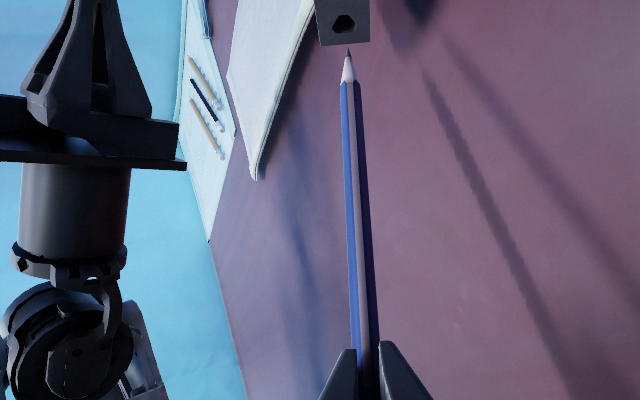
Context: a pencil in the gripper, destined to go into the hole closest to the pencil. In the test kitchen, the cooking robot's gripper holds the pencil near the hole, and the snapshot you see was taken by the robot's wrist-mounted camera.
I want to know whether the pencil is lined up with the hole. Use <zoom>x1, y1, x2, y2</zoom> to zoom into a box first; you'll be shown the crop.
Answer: <zoom>290, 0, 440, 150</zoom>
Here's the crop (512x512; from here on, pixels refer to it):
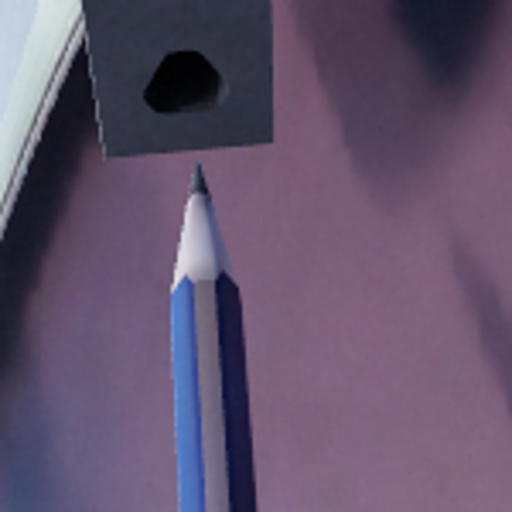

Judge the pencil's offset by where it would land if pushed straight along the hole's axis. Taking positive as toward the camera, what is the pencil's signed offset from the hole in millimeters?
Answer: -3.9 mm

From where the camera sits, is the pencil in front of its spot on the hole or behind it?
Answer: behind

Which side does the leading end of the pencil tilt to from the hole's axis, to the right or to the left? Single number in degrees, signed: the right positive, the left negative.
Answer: -1

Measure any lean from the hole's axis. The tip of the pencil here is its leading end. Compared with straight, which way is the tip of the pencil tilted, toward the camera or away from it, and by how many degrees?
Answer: Away from the camera, 5°

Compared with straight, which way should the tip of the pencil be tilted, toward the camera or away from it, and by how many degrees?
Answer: Toward the camera, 5°

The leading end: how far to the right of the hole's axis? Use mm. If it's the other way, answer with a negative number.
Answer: 0.9

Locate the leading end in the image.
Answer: (197, 162)

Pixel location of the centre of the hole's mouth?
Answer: (185, 85)

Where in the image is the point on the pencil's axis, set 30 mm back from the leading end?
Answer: (210, 377)

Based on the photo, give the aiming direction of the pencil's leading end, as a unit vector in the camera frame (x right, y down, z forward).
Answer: [-0.01, -0.86, 0.50]

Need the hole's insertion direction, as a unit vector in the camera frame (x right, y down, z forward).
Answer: [-0.01, -0.90, 0.43]

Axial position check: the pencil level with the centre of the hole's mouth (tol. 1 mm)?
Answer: No

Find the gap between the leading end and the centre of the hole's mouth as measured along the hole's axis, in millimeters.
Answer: 7.0 mm

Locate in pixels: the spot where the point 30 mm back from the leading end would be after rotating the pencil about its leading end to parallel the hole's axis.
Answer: (208, 393)
